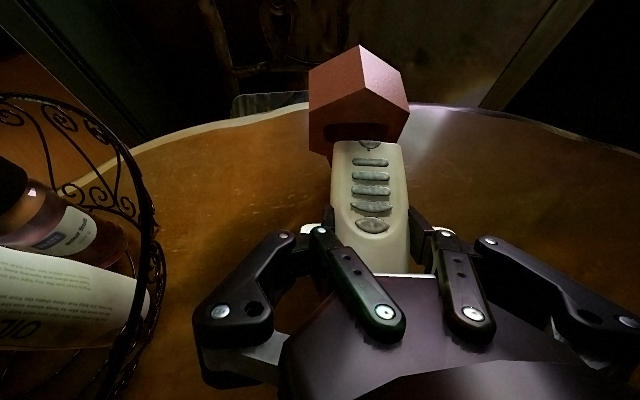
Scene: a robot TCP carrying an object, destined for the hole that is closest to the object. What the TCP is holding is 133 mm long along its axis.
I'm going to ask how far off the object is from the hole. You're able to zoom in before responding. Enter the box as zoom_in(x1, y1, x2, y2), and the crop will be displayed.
zoom_in(230, 10, 490, 270)
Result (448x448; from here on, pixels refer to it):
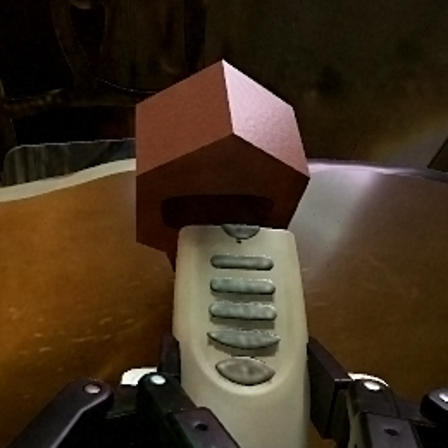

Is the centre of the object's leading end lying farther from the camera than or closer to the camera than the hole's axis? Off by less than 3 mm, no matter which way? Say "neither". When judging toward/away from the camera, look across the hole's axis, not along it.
closer

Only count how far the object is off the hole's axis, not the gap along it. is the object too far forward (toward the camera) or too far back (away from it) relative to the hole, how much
too far forward, 4 mm
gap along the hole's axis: 19 mm
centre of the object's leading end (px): [234, 238]

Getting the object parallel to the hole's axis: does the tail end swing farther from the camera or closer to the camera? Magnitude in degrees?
closer, 4 deg
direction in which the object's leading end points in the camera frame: [0.04, -0.92, 0.39]
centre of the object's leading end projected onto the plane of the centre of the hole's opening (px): [229, 204]

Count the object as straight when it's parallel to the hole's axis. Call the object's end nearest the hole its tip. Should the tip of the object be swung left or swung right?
It should be swung left.
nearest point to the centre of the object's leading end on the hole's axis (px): [219, 247]
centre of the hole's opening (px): [215, 213]
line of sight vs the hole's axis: 48 deg
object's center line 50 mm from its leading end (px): [237, 347]
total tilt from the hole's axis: 6 deg
